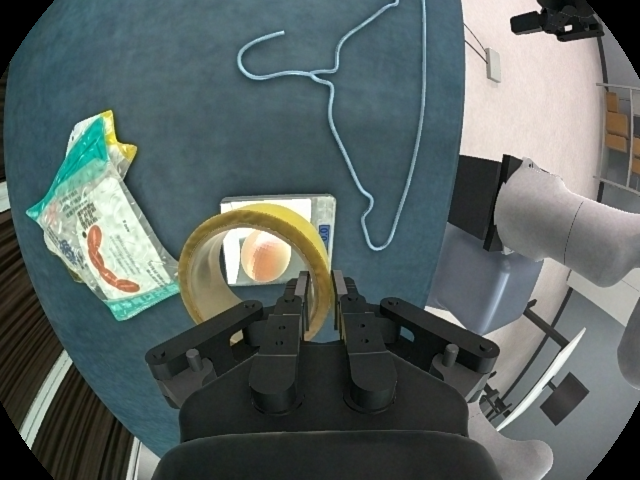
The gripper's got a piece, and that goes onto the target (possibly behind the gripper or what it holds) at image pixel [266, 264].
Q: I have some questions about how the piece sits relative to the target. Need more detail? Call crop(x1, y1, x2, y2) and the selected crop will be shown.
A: crop(170, 170, 350, 350)
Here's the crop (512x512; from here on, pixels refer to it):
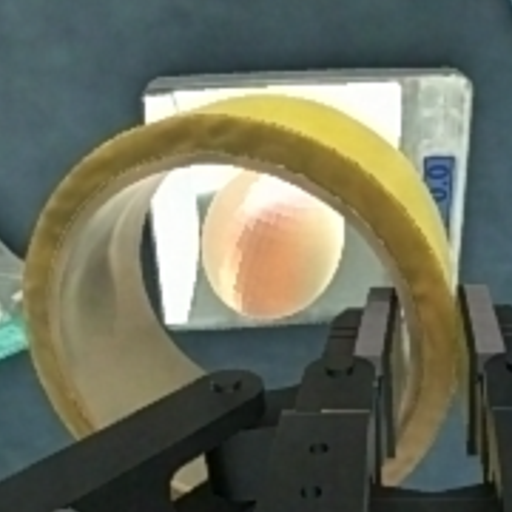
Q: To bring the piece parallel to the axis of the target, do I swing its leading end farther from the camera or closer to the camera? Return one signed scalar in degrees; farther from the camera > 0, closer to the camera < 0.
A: -9
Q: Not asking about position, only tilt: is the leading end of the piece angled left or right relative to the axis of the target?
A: right
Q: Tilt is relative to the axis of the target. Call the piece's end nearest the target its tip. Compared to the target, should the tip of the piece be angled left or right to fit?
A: Left.
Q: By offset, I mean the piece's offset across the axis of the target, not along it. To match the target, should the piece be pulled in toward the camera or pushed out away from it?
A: Pushed out
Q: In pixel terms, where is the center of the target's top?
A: (274, 269)
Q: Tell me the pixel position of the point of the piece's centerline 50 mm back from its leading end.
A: (225, 346)
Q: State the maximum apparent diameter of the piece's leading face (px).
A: 349 px
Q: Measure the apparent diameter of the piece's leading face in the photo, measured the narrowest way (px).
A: 322 px
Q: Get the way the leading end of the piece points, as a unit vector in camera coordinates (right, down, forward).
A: [0.00, -0.23, 0.97]
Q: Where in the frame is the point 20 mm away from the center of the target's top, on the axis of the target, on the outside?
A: (276, 300)
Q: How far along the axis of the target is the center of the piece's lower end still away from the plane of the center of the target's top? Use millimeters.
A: 22.8 mm
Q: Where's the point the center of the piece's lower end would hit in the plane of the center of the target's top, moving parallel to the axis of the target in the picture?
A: (270, 238)
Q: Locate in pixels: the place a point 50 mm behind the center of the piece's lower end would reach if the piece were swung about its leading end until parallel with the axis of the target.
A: (276, 375)
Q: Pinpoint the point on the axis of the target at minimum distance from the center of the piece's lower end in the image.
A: (276, 305)
